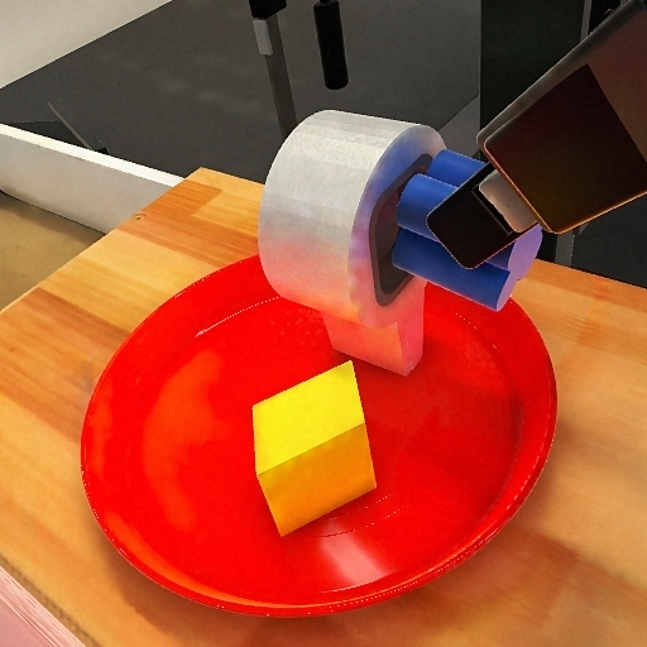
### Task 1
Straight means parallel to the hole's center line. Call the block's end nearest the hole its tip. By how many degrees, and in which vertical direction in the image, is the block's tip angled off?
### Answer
8° up
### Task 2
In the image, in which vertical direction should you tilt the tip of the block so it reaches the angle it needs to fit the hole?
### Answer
Down
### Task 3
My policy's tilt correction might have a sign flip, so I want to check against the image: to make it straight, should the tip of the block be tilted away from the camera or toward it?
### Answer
The tip should be tilted away from the camera.
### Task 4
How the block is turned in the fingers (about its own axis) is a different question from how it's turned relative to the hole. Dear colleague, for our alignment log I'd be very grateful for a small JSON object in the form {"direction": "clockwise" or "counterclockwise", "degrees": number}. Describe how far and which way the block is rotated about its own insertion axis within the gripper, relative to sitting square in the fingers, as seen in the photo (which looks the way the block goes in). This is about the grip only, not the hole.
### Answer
{"direction": "counterclockwise", "degrees": 6}
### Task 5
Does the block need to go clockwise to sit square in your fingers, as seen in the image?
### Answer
Yes
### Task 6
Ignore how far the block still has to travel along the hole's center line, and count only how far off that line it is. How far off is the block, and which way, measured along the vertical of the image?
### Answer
9 mm toward the top
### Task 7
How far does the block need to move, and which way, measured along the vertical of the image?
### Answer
9 mm toward the bottom
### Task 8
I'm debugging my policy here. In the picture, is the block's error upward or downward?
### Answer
Upward
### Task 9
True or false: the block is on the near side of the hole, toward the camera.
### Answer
True
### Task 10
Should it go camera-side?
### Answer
No.
